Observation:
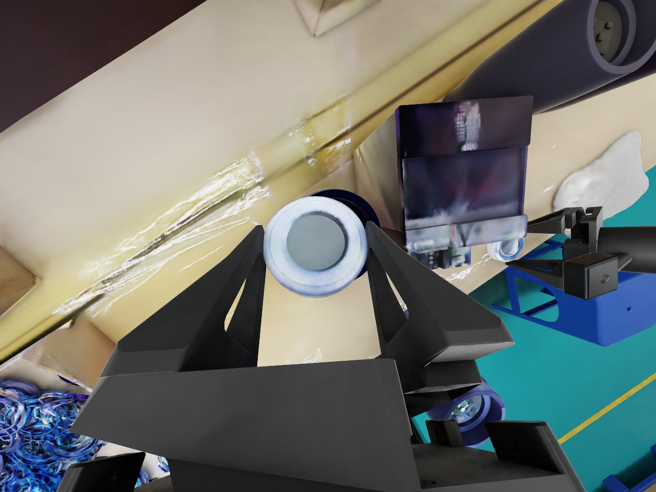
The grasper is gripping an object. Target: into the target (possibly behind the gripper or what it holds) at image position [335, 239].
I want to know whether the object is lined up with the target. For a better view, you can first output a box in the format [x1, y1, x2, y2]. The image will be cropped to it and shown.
[160, 130, 410, 380]
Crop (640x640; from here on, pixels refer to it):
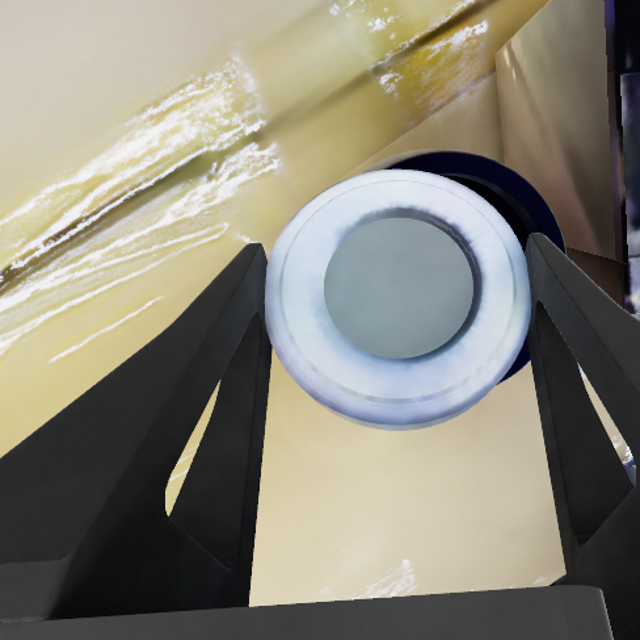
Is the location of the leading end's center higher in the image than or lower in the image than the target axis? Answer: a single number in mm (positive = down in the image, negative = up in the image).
1.2
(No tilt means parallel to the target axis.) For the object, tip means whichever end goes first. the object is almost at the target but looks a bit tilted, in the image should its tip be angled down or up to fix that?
its tip should be angled up.
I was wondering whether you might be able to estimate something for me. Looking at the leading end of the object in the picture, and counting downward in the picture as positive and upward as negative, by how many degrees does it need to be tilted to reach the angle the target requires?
-29.9°
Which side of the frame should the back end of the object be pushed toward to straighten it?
Right
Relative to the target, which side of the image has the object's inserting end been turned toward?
Right
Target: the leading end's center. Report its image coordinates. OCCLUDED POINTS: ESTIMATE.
[399, 305]
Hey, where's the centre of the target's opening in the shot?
[448, 280]
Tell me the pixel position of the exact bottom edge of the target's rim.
[448, 380]
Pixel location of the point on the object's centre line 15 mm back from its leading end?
[399, 283]
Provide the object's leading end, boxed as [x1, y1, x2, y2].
[275, 196, 520, 431]
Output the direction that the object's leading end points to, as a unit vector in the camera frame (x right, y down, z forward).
[-0.05, 0.32, 0.95]
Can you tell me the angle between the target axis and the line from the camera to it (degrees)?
13.4°
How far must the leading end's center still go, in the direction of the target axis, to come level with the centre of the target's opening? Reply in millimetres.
Can't tell exactly when looking along the axis: probably 24 to 41 mm. A side view would settle it.
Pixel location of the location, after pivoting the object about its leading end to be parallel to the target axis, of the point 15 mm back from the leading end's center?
[404, 319]
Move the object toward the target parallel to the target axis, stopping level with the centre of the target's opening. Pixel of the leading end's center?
[392, 286]
